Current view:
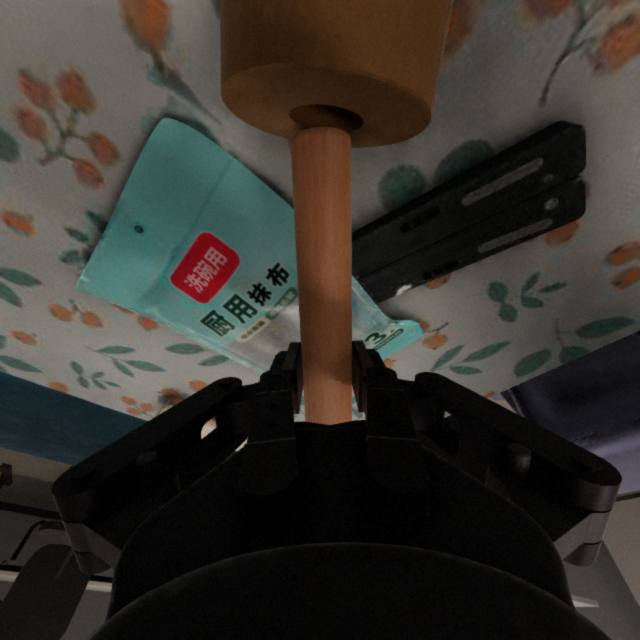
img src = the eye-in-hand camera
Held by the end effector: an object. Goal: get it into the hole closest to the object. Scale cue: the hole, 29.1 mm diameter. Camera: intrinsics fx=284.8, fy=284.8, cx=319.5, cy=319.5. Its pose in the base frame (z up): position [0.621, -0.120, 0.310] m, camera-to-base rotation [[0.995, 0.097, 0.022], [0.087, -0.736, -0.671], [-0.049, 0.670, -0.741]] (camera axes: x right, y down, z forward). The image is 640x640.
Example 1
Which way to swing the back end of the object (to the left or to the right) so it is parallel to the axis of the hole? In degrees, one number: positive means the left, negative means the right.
8
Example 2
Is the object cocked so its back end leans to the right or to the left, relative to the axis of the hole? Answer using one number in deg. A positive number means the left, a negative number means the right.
-8
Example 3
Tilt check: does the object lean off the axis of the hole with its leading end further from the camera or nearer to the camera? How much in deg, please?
1° further
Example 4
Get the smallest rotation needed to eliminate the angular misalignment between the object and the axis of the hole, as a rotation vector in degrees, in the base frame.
[1, -3, -7]
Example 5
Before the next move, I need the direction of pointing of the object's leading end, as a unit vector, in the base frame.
[-0.13, 0.90, -0.41]
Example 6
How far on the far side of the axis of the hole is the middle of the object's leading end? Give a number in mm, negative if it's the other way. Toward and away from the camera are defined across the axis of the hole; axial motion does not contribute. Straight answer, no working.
10.0
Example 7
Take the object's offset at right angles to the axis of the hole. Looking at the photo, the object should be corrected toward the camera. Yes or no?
Yes
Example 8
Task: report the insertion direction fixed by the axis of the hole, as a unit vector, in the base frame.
[0.00, 0.91, -0.41]
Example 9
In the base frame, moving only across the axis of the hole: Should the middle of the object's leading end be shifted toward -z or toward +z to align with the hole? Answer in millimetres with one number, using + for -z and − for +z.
-9.1
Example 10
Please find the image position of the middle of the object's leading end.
x=320, y=135
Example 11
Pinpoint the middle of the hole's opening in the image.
x=326, y=119
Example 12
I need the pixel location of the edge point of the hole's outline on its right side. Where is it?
x=363, y=124
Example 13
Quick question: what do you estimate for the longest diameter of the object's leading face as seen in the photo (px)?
59
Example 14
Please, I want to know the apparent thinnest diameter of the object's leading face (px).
19
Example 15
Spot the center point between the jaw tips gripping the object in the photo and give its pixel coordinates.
x=327, y=362
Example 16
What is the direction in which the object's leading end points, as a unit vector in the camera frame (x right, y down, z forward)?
[-0.03, -0.95, -0.30]
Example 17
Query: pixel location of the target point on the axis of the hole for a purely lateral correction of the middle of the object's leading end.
x=325, y=128
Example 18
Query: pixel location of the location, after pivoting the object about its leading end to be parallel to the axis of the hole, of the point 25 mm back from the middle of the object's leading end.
x=315, y=198
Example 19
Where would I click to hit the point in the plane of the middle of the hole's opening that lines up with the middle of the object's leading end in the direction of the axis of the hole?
x=321, y=127
